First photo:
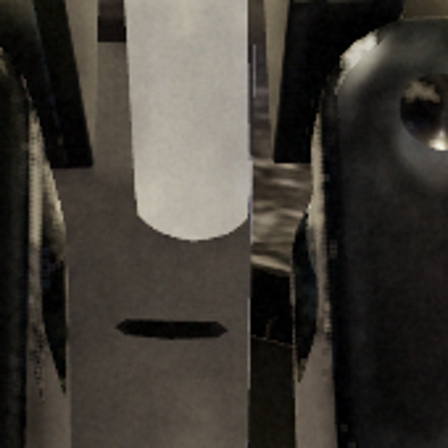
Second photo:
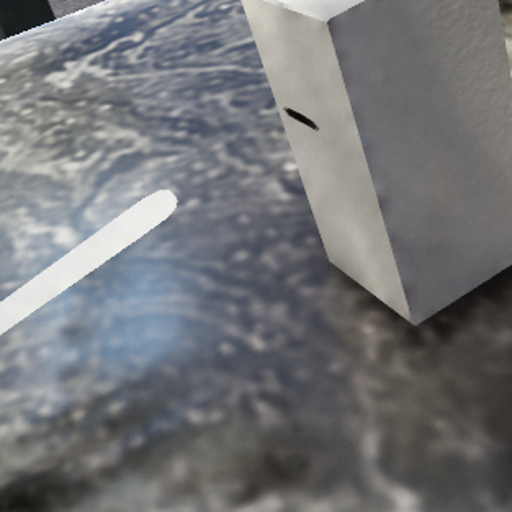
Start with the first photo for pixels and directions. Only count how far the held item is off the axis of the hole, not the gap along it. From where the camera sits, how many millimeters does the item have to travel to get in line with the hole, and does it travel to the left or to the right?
4.8 mm, to the left
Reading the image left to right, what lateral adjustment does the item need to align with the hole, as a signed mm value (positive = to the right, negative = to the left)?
-4.8 mm
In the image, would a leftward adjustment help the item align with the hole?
Yes
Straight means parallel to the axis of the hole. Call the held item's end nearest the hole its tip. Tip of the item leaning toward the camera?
Yes
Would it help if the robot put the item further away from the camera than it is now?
No
